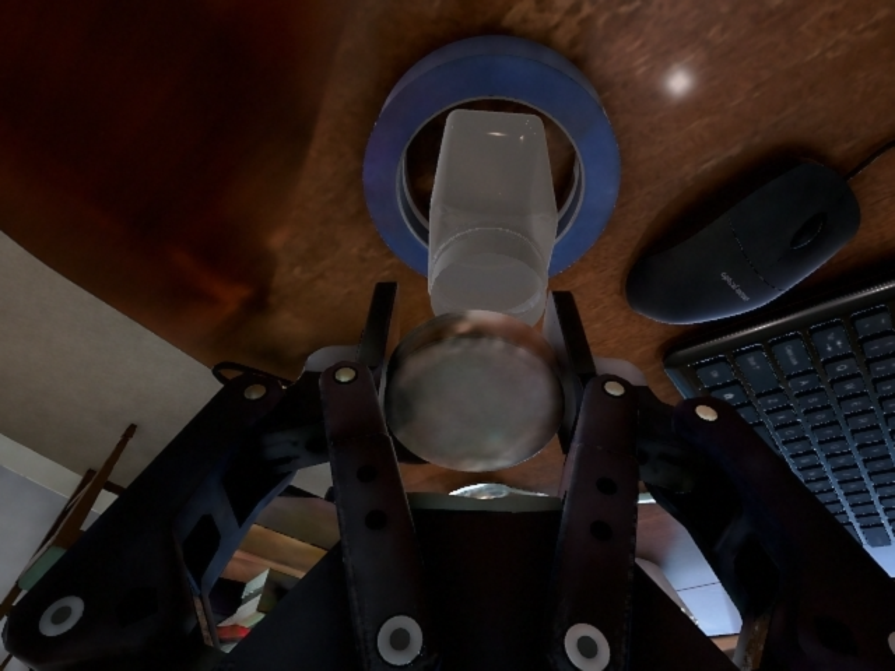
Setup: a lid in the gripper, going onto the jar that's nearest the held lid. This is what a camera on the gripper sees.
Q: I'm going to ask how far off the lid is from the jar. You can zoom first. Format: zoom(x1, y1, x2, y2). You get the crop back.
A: zoom(280, 130, 660, 510)
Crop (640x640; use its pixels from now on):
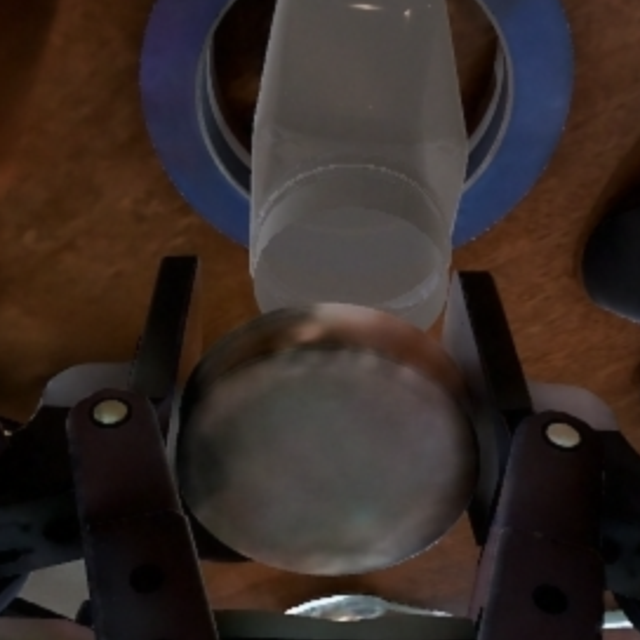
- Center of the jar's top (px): (349, 289)
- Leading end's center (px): (326, 427)
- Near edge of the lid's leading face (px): (328, 300)
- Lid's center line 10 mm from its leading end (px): (325, 471)
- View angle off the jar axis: 39.6°
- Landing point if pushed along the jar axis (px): (332, 277)
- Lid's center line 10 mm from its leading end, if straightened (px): (323, 478)
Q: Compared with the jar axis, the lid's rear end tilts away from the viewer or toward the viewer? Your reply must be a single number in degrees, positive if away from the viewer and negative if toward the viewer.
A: -9.4
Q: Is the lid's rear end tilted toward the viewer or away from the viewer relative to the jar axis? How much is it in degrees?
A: Toward, 9.4°
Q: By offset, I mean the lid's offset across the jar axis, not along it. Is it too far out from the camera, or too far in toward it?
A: Too far in toward the camera, 2.7 mm.
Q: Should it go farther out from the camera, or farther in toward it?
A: Farther out from the camera, 2.7 mm.
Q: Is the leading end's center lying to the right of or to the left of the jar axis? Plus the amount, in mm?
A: Left, 3.3 mm
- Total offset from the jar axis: 4.2 mm
